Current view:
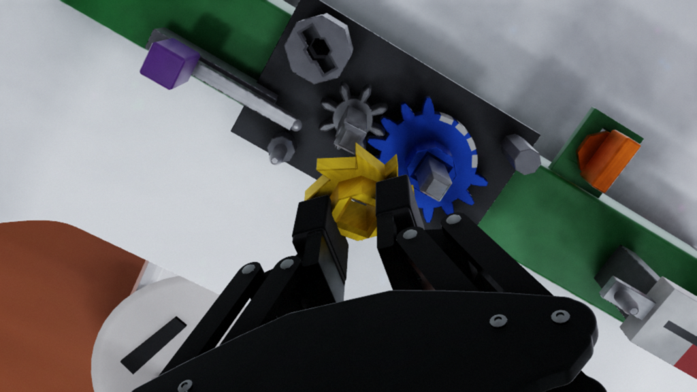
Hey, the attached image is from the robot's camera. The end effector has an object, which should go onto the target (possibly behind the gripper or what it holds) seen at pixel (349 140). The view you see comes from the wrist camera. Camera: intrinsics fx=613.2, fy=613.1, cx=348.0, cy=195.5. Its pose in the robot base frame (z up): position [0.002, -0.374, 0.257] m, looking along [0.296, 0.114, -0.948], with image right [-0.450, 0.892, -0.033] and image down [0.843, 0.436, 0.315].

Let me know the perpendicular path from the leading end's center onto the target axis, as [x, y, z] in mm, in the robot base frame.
[-6.9, -7.1, 0.0]
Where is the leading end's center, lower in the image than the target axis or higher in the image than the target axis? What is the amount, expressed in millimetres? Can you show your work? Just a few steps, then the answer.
Leading end at (359, 187), target at (349, 140)
Gap along the axis ≈ 19.3 mm
Pushed straight on, it lands at (360, 169)
Its miss has a component of 28.5 px down in the image
Scale that way ≈ 3.04 px/mm
Offset = 28.5 / 3.04 = 9.4 mm
So: lower, 9.4 mm
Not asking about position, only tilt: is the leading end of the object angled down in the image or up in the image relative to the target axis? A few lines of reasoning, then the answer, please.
Leading end at (359, 187)
10 mm back along its center line: (359, 209)
If it were straight, that would be at (358, 198)
The difference has a component of 11.3 px down in the image
At about 3.4 px/mm, that's 11.3 / 3.4 = 3.3 mm
Its tail end leans asin(3.3 / 10) = 19° that way, so its leading end points up in the image
So: up
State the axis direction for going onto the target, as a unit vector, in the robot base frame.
[0.00, 0.00, -1.00]
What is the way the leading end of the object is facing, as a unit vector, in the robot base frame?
[-0.28, -0.18, -0.94]
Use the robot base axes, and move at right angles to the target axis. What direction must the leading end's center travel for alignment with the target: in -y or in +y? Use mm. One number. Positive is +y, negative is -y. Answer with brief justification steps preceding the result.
Move right ≈ -3.3 mm, along [-0.45, 0.89, 0.00]
Move down in the image ≈ -9.4 mm, along [0.89, 0.45, 0.00]
y: -3.3 × 0.89 + -9.4 × 0.45 = -7.2 mm
So: -7.2
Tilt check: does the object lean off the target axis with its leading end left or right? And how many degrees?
left, 2°
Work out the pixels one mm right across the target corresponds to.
3.2
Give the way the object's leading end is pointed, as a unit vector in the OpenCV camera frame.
[0.00, -0.61, 0.79]
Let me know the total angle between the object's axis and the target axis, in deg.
19°
